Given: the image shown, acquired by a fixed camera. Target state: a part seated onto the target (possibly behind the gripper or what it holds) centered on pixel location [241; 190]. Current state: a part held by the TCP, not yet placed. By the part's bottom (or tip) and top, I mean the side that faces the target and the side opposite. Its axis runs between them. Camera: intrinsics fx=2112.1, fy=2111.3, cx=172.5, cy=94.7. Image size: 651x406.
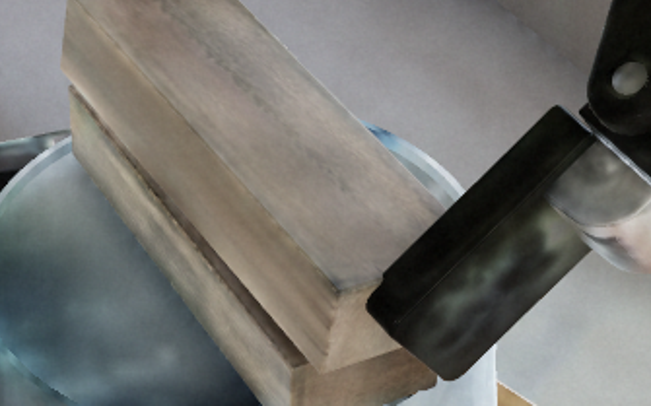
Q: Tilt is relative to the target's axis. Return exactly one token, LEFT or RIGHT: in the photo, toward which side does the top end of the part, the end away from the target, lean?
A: RIGHT
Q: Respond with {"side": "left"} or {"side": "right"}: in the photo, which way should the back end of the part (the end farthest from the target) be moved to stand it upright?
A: {"side": "left"}
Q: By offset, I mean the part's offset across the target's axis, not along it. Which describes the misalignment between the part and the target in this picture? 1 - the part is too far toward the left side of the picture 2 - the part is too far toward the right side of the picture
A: 2
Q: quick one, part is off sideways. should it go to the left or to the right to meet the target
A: to the left
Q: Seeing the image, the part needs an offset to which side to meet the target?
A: The left
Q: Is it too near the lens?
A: Yes
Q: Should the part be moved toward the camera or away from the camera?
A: away from the camera
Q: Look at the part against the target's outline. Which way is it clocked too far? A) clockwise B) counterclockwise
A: B
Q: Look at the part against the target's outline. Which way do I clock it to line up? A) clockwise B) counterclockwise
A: A
